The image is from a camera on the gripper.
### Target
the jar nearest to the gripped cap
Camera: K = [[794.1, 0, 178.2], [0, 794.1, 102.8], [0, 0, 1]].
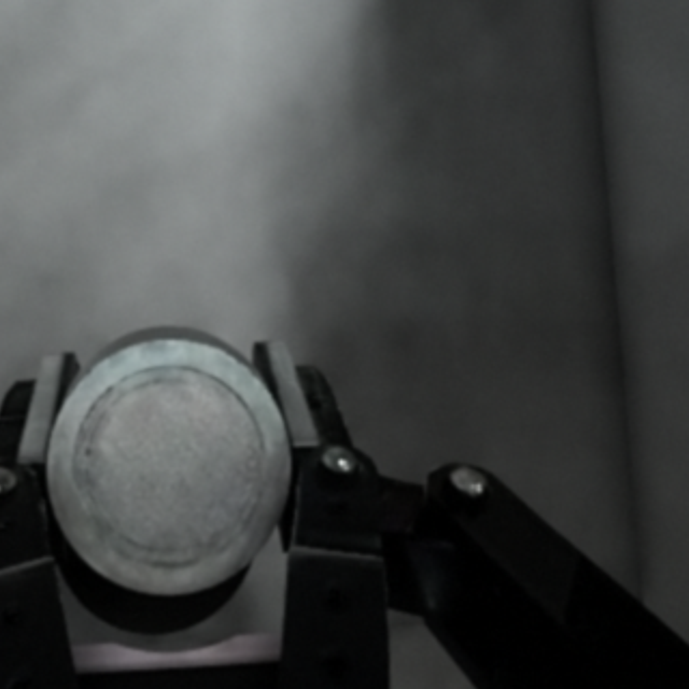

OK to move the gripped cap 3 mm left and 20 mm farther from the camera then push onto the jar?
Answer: Yes. It's already straight, so go ahead.
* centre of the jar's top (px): [155, 526]
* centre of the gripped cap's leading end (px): [168, 440]
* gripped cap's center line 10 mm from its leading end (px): [169, 460]
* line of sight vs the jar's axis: 23 deg
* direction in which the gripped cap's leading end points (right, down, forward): [-0.03, 0.09, 1.00]
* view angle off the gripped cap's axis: 18 deg
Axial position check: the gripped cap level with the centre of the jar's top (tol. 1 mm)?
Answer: no
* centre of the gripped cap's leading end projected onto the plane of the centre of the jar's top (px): [165, 417]
